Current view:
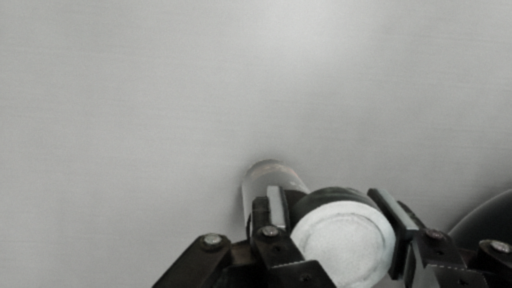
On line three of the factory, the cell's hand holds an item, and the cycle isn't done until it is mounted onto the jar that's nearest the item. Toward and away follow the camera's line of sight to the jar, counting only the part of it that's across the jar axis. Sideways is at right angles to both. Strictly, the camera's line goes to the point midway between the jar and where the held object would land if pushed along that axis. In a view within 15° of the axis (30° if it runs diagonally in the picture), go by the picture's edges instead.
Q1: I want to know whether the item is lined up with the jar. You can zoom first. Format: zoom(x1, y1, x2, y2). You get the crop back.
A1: zoom(180, 68, 400, 288)
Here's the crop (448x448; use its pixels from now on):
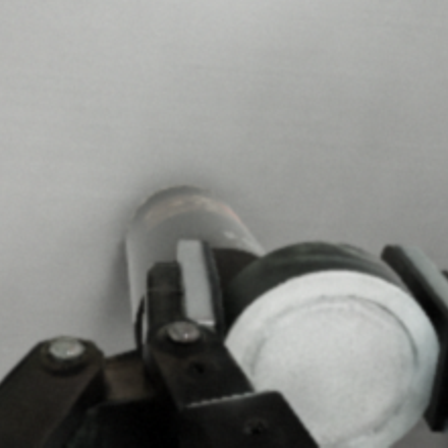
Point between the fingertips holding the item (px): (288, 279)
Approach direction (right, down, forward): [-0.06, -0.13, 0.99]
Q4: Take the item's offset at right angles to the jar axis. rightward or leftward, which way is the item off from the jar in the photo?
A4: rightward
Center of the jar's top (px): (219, 330)
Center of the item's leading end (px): (311, 336)
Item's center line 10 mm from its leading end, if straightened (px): (326, 356)
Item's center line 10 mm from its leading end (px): (324, 366)
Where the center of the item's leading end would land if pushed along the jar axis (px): (274, 285)
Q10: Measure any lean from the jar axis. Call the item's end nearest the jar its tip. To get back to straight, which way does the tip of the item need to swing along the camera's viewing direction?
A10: Away from the camera
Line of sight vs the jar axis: 22°
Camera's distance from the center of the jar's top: 18.6 cm
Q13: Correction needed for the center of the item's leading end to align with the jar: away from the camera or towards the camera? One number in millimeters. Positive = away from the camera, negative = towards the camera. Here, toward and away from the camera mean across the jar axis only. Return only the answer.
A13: 3.3
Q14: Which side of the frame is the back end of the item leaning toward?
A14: Left
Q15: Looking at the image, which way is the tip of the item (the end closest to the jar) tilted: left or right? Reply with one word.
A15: right
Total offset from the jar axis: 17.0 mm
